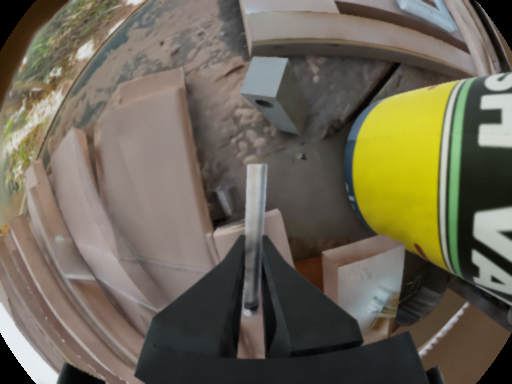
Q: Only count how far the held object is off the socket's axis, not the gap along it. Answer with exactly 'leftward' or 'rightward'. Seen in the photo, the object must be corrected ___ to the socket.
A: leftward

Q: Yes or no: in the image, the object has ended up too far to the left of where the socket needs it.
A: No

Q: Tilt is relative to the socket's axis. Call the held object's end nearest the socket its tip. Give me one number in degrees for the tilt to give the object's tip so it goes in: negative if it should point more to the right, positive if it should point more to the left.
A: -15°

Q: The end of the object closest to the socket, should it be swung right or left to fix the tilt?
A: It should be swung right.

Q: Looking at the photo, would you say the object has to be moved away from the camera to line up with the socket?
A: Yes
